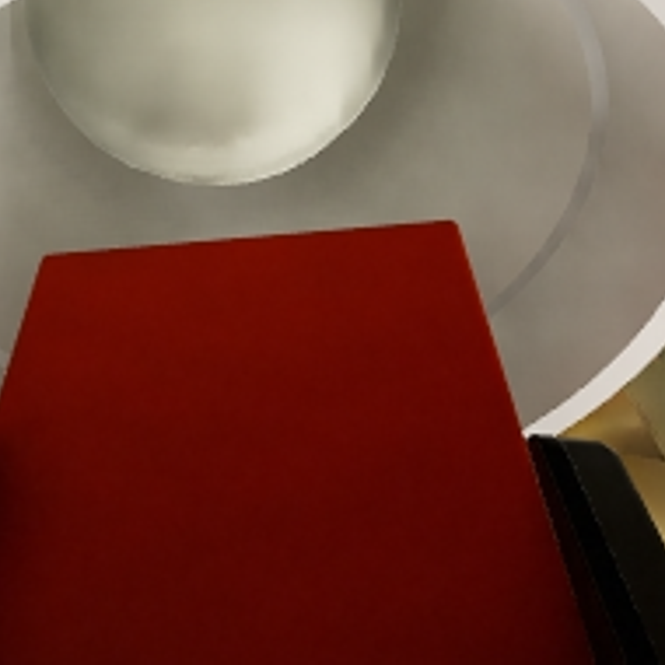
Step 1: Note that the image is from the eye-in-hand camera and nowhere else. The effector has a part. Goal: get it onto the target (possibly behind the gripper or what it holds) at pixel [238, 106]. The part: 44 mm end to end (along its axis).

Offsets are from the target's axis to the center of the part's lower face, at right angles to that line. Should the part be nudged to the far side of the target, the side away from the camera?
No
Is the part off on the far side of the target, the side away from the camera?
Yes
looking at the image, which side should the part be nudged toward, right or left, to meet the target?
right
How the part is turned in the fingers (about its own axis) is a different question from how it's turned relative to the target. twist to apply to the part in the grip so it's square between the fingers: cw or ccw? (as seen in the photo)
cw
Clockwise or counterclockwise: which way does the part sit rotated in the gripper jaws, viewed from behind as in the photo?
Counterclockwise
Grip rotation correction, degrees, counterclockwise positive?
-6°
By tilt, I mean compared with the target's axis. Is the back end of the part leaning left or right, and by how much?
Left, 9°
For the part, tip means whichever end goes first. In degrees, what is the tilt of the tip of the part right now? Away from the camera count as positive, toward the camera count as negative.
+3°
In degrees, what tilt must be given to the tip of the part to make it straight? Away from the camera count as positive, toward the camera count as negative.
-3°
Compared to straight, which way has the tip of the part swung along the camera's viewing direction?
Away from the camera
